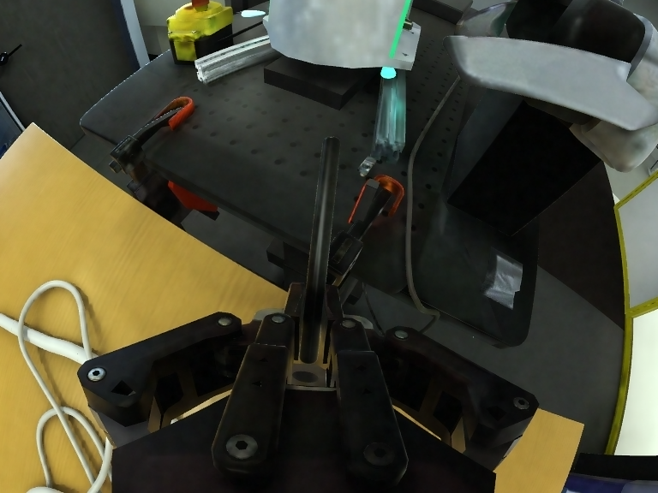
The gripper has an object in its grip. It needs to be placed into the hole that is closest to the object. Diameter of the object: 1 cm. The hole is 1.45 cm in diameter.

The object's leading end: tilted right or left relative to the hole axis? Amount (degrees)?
3 degrees right
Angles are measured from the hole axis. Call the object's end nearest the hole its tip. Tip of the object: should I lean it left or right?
Left.
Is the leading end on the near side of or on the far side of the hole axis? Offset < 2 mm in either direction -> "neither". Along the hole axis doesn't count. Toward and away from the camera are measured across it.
neither
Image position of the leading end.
[308, 362]
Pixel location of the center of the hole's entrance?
[305, 376]
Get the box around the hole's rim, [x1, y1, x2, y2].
[292, 371, 318, 382]
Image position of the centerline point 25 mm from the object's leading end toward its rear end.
[312, 318]
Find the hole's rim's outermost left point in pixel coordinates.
[292, 374]
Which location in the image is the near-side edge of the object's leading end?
[307, 365]
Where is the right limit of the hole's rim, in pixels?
[318, 378]
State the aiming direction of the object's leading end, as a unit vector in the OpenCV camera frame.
[-0.11, 0.99, -0.04]
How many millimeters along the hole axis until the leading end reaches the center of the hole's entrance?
8.7 mm
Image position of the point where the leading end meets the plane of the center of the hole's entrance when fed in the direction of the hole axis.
[305, 376]
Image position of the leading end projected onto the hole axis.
[307, 362]
